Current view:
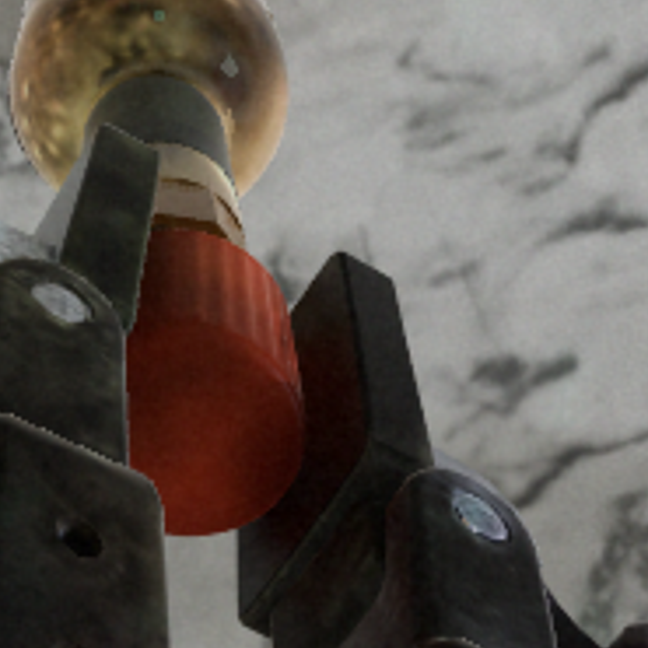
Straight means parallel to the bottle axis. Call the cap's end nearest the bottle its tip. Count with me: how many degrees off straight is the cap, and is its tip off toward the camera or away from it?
5.8 degrees, toward the camera.

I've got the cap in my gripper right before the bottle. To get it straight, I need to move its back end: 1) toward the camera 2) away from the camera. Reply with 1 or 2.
1

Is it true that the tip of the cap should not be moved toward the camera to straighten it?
Yes

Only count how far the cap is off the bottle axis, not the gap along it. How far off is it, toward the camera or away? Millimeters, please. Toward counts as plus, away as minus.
+3.5 mm

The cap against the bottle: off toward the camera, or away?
toward the camera

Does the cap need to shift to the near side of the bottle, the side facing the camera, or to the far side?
far

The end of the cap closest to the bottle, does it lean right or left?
It leans right.

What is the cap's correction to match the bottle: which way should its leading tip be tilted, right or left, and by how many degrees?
Left, 4.9 degrees
